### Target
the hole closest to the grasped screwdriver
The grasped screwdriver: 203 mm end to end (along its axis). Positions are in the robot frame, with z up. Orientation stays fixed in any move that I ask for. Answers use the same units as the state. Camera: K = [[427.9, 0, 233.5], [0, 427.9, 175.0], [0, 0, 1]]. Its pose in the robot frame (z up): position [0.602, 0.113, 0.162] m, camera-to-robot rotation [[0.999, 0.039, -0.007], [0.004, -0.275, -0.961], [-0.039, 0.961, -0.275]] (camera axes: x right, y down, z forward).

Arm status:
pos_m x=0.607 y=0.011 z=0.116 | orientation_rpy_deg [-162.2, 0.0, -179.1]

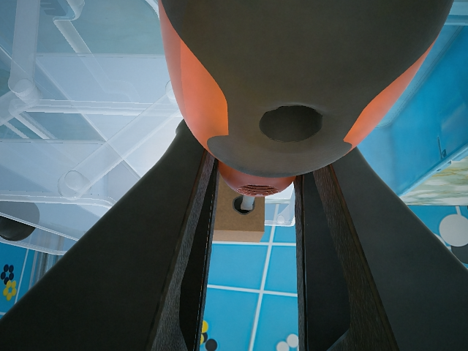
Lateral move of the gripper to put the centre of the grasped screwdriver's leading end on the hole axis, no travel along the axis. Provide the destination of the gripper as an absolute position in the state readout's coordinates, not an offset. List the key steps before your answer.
Now at x=0.607 y=0.011 z=0.116
Move by x=-0.001 y=0.000 z=-0.003
x: 0.607 - 0.001 = 0.606
y: 0.011 + 0.000 = 0.011
z: 0.116 - 0.003 = 0.113
Answer: x=0.606 y=0.011 z=0.113
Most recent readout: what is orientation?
[-162.2, 0.0, -179.1]
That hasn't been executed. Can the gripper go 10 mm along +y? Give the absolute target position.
x=0.607 y=0.021 z=0.116
